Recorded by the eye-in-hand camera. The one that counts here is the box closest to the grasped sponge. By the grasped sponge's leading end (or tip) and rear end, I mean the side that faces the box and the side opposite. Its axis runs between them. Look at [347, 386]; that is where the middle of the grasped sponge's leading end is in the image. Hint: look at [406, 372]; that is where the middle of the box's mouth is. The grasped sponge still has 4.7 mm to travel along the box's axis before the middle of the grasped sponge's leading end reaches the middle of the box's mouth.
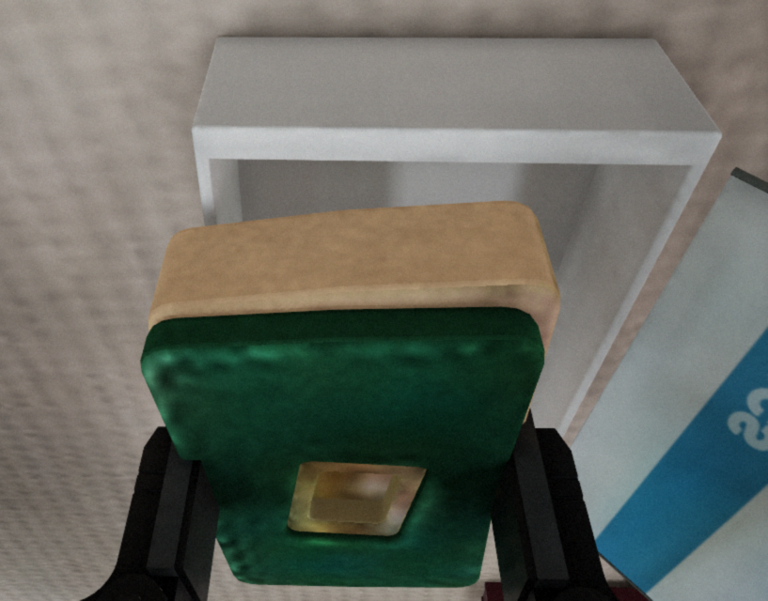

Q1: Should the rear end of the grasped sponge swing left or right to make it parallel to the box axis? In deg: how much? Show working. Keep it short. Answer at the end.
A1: Leading end at [347, 386]
30 mm back along its center line: [347, 503]
If it were straight, that would be at [348, 502]
The difference has a component of 0.7 px left
At about 4.74 px/mm, that's 0.7 / 4.74 = 0.1 mm
Its rear end leans asin(0.1 / 30) = 0° that way
Answer: 0 degrees
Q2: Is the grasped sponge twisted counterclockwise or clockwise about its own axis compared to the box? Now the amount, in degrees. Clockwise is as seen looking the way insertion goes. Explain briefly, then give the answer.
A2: Across its leading end, its midline runs from [204, 387] to [497, 384]
Matched to the box, that would run from [202, 380] to [494, 392]
So it's rolled about 5° counterclockwise
Answer: counterclockwise, 5 degrees
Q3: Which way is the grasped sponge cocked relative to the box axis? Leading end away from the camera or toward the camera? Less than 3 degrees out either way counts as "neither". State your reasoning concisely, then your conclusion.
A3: If it were straight, the grasped sponge would be seen about 54° from end-on
It's seen about 55° from end-on
Its rear end leans 55 - 54 = 1° away from the camera, so its leading end points toward the camera
Answer: neither
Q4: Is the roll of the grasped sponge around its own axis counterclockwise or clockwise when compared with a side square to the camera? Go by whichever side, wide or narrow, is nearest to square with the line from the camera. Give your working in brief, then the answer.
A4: Across its leading end, its midline runs from [204, 387] to [497, 384]
Square to the camera, that would run from [203, 385] to [496, 387]
So it's rolled about 2° counterclockwise
Answer: counterclockwise
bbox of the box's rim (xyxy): [210, 158, 698, 496]
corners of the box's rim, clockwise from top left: [210, 158], [698, 171], [520, 496], [246, 483]
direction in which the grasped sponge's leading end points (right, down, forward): [0.06, -0.74, 0.67]
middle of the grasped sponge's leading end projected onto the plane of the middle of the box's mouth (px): [347, 370]
